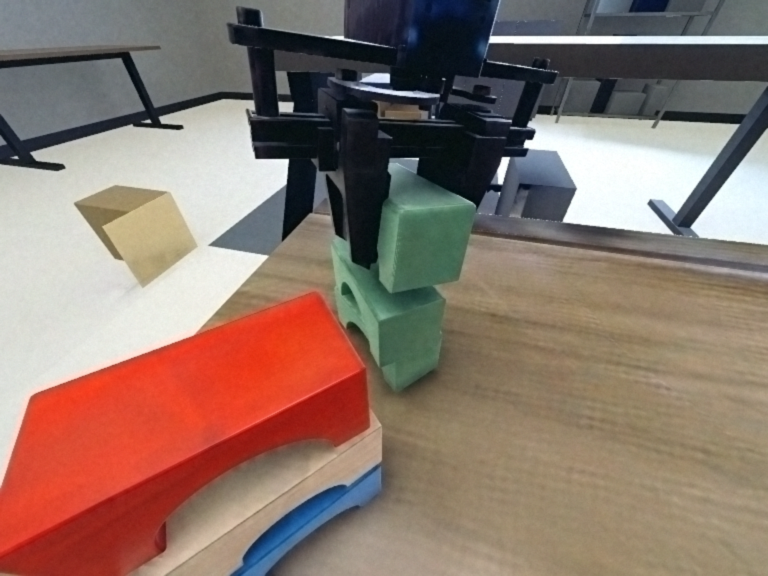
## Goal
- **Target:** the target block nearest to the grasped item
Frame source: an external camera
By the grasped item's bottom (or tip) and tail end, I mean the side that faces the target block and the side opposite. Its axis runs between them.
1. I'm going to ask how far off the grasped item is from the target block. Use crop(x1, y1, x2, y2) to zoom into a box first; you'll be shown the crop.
crop(260, 100, 510, 350)
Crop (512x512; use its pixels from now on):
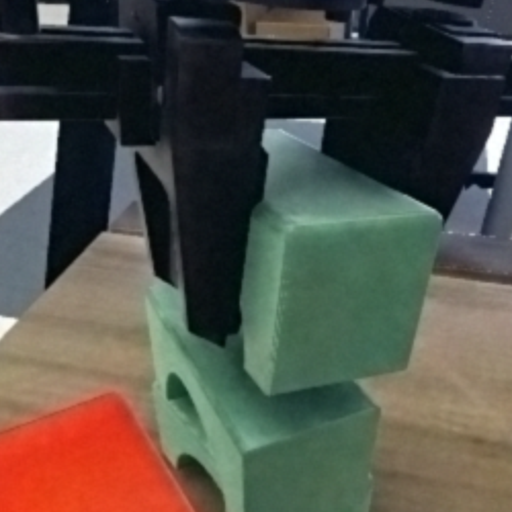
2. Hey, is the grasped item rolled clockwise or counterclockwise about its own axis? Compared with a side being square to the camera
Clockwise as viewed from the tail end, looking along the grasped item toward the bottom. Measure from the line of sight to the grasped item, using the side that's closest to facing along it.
Counterclockwise
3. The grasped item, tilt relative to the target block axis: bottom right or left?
Left
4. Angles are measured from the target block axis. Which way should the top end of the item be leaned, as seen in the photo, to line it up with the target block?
Left
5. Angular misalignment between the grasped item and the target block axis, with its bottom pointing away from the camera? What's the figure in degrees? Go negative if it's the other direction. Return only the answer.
-7.2
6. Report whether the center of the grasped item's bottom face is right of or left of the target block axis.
Right
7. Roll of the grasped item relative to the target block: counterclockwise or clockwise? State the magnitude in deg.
Clockwise, 1.1°
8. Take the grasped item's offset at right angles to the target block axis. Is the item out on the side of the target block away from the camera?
Yes
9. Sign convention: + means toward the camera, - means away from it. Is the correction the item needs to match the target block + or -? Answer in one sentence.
The correction is +.
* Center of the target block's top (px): [250, 339]
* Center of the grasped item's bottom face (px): [269, 309]
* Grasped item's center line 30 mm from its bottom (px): [281, 165]
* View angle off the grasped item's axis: 62.9°
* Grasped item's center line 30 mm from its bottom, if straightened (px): [271, 172]
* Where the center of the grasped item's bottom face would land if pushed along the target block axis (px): [269, 334]
